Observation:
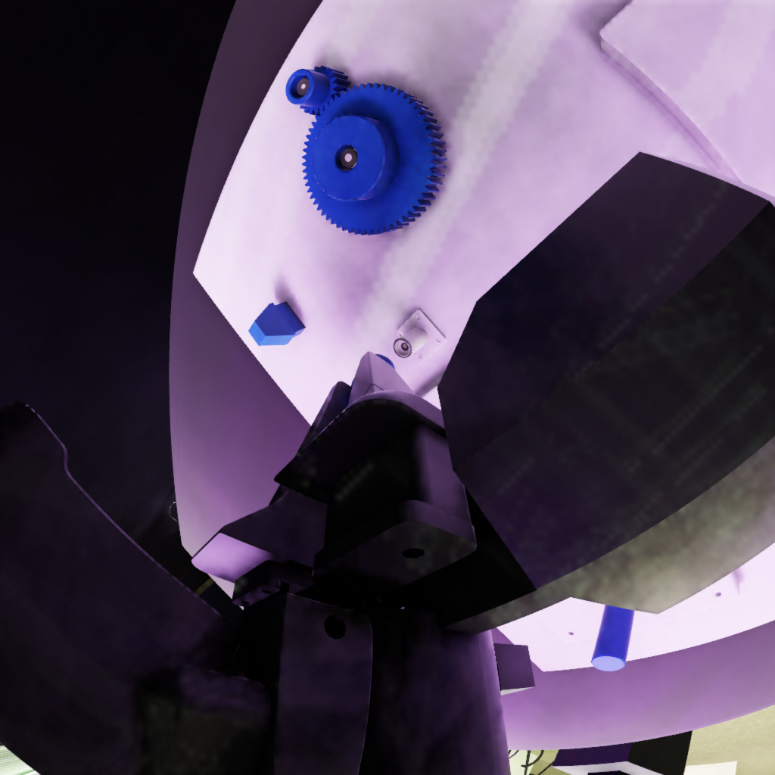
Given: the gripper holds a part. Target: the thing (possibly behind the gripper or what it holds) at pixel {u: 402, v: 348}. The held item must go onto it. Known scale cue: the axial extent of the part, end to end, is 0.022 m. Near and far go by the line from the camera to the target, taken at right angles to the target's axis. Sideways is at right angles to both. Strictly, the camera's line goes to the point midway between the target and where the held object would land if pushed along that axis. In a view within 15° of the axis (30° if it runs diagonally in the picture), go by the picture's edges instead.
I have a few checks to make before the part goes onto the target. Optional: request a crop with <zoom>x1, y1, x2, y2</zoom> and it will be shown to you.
<zoom>330, 330, 430, 430</zoom>
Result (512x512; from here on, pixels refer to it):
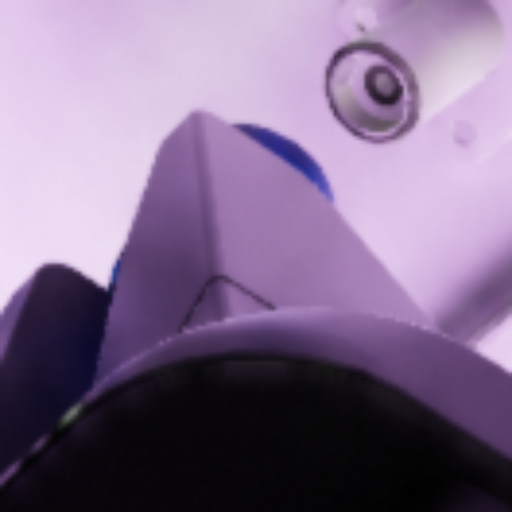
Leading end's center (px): (241, 207)
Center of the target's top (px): (369, 95)
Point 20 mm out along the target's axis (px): (225, 193)
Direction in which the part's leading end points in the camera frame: [0.15, -0.48, 0.86]
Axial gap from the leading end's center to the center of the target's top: 10.4 mm
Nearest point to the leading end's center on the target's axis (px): (298, 143)
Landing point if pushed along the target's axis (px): (312, 157)

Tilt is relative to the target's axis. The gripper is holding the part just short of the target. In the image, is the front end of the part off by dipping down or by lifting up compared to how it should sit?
up

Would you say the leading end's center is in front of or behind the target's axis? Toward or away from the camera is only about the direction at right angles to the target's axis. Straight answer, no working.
Behind

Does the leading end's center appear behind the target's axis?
Yes

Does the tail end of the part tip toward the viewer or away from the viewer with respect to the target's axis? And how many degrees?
17° toward
